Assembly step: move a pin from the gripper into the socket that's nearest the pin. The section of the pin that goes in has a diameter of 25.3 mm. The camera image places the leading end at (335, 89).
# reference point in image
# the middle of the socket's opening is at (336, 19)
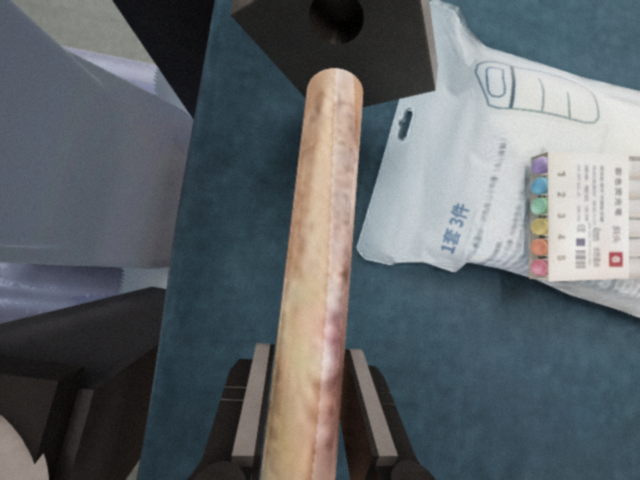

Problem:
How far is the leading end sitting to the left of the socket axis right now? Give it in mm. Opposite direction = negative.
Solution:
-3.8

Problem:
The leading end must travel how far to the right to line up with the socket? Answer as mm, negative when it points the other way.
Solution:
-3.8

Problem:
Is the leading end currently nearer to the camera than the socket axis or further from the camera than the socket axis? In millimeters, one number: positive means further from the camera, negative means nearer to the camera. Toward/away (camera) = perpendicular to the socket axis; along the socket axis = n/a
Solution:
-6.6

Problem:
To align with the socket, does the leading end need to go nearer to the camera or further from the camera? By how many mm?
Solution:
Further, 6.6 mm

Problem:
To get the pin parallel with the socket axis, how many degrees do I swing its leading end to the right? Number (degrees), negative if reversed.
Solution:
1

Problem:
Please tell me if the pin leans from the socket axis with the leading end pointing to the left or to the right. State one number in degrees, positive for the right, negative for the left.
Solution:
-1

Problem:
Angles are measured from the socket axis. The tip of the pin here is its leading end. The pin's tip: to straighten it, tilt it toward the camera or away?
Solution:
Toward, by 6°.

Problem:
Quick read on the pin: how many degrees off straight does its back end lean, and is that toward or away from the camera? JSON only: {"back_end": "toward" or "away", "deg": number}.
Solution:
{"back_end": "toward", "deg": 6}
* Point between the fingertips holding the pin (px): (307, 378)
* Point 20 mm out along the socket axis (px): (331, 57)

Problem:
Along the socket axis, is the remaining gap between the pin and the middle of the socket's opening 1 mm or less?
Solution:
No
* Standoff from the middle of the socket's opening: 40.5 mm
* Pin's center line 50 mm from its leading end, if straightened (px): (321, 196)
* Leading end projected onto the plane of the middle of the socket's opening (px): (345, 7)
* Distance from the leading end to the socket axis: 7.6 mm
